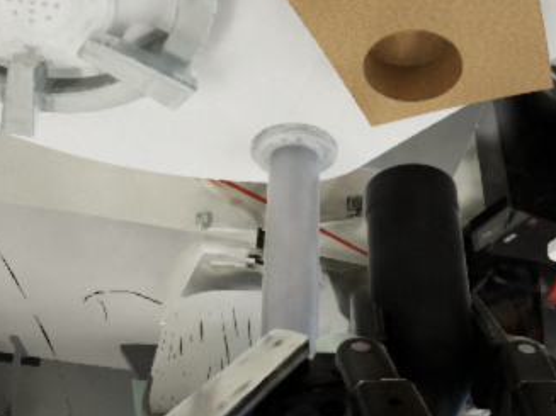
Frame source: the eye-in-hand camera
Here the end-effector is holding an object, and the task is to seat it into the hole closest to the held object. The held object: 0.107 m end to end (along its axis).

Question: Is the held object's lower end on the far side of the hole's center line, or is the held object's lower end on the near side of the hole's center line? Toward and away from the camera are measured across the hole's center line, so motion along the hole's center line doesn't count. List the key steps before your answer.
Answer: Leading end at [410, 188], hole at [413, 68]
Gap along the axis ≈ 34.5 mm
Pushed straight in, it lands at [402, 113]
Its miss has a component of 43.9 px to the far side
Scale that way ≈ 1.87 px/mm
Offset = 43.9 / 1.87 = 23.5 mm
Final answer: far side

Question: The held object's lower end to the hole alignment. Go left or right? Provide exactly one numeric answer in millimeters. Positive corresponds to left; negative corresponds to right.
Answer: -5.9
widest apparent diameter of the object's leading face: 91 px
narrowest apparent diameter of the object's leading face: 50 px
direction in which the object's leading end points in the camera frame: [0.00, -0.96, 0.29]
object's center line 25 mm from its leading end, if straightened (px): [415, 252]
